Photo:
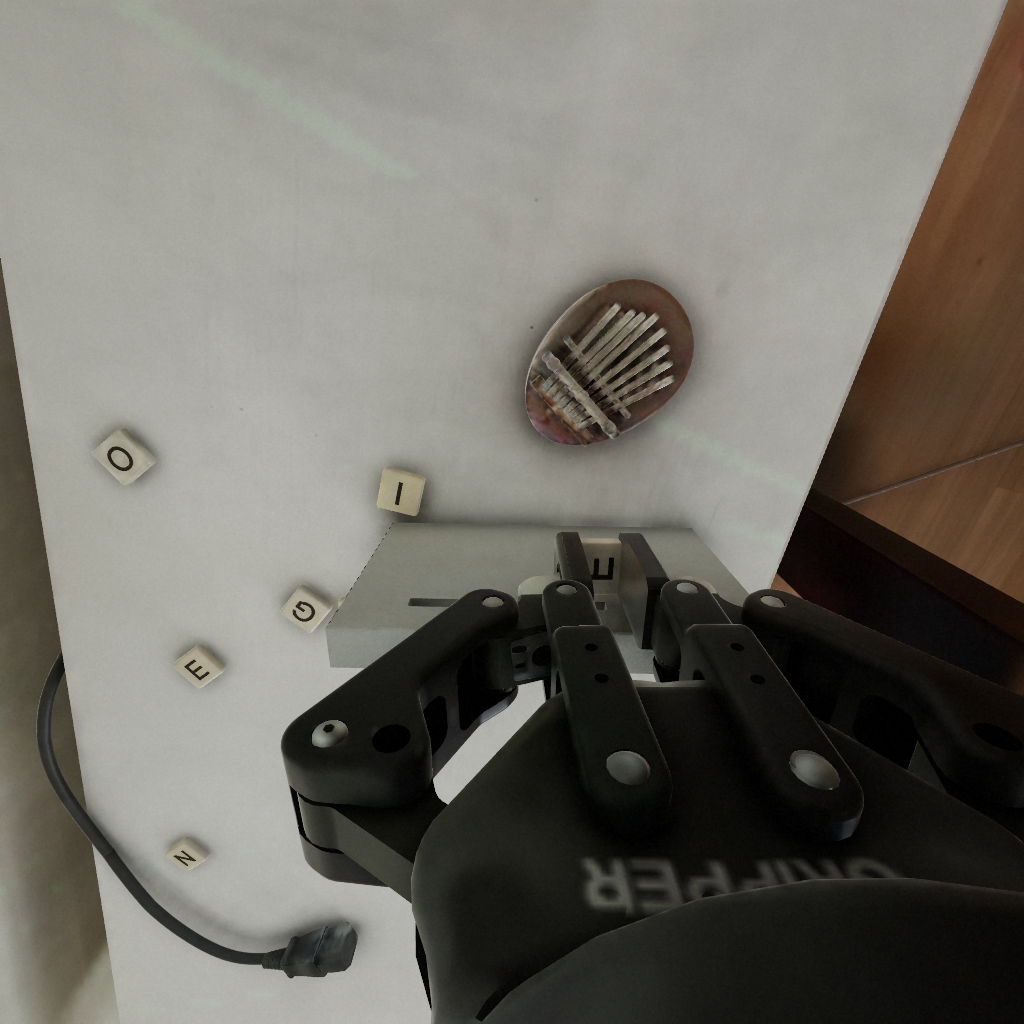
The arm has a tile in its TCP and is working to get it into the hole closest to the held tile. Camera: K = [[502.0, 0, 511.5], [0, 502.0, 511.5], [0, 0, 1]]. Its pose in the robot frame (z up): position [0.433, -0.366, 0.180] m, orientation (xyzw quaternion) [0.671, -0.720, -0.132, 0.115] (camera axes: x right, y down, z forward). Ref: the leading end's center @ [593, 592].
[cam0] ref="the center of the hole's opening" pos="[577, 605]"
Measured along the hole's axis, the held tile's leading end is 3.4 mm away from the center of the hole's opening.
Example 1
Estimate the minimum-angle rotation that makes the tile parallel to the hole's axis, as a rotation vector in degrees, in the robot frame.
[0, -1, -1]
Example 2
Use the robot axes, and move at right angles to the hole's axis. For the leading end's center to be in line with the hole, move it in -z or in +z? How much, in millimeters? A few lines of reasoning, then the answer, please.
Move right ≈ -5.2 mm, along [-0.09, -0.98, 0.16]
Move away from the camera ≈ -3.9 mm, along [-0.01, -0.16, -0.99]
z: -5.2 × 0.16 + -3.9 × -0.99 = 3.0 mm
Answer: +z, 3.0 mm
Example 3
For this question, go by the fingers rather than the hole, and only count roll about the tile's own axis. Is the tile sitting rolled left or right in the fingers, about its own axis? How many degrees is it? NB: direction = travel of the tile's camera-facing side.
Left, 1°
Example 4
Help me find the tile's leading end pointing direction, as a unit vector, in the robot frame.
[-1.00, 0.07, 0.02]
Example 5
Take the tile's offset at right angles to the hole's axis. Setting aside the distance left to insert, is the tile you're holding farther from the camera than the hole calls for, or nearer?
Farther
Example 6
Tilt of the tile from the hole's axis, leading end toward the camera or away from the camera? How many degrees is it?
Toward, 1°
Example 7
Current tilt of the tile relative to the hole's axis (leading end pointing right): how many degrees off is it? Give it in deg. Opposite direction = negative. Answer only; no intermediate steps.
1
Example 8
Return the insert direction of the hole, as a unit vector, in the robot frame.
[-1.00, 0.09, 0.00]
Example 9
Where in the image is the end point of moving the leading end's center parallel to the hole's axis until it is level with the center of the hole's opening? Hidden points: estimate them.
[593, 601]
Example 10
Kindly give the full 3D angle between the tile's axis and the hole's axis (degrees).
1°
